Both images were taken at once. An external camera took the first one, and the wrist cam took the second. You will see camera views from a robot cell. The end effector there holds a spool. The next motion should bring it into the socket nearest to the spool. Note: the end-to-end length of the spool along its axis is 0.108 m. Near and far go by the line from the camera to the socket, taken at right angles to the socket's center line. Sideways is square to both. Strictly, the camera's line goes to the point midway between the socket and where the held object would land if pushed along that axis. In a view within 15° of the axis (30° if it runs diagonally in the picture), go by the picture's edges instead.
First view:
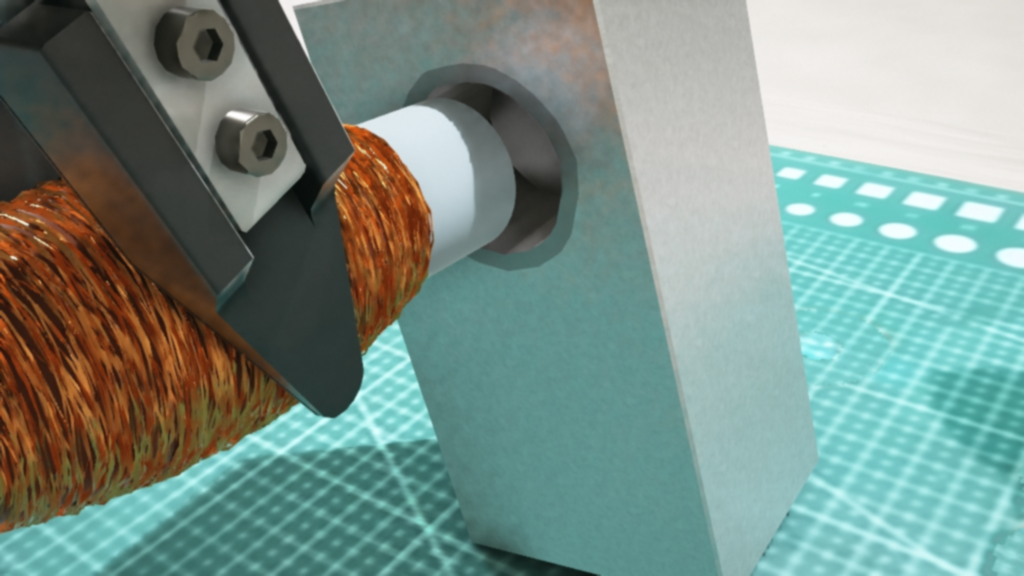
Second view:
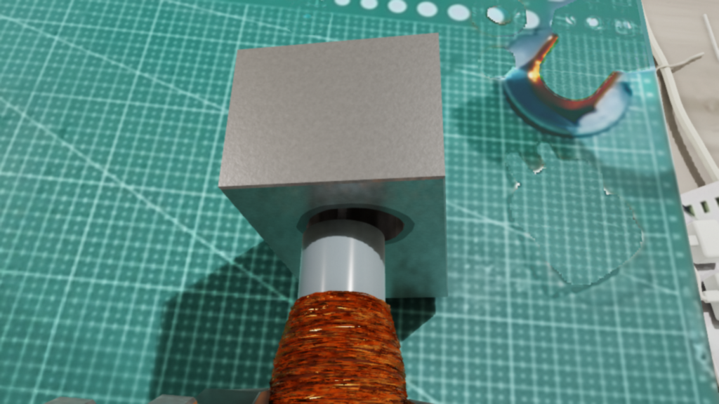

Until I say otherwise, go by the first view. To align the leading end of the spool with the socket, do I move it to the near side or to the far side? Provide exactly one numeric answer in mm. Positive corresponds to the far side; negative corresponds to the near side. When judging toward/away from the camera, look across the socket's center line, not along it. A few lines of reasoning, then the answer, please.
The first view: leading end at x=451, y=174, socket at x=484, y=170
The second view: leading end at x=343, y=239, socket at x=355, y=227
Let g be the gap along the axis, d the offset away from the first view's camera, and s the offset downward in the first view
s ≈ -2.2 mm
In the first view it looks 4.8 mm out along the axis: 0.69 g + 0.73 d + 0.01 s = 4.8
In the second view it looks -3.4 mm across the axis (right is positive): -0.84 d + 0.54 s = -3.4
Solving: g = 4.2 mm, d = 2.6 mm
So: -2.6

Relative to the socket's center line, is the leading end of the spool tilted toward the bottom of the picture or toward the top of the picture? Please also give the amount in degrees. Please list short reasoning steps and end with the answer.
Leading end at x=451, y=174
50 mm back along its center line: x=204, y=288
If it were straight, that would be at x=214, y=326
The difference has a component of 37.0 px toward the top of the picture
At about 8.12 px/mm, that's 37.0 / 8.12 = 4.6 mm
Its tail end leans asin(4.6 / 50) = 5° that way, so its leading end points toward the bottom of the picture
So: Down, 5°

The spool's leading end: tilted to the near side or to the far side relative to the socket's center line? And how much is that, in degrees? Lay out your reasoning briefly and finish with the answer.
If it were straight, the spool would be seen about 45° from end-on
It's seen about 42° from end-on
Its tail end leans 45 - 42 = 3° to the near side, so its leading end points to the far side
So: Far side, 3°
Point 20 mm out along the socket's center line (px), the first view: x=406, y=221
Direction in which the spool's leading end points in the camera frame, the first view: [0.57, -0.36, 0.74]
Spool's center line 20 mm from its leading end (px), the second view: x=341, y=302
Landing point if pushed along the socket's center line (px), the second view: x=344, y=226
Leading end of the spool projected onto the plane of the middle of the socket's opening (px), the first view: x=466, y=165
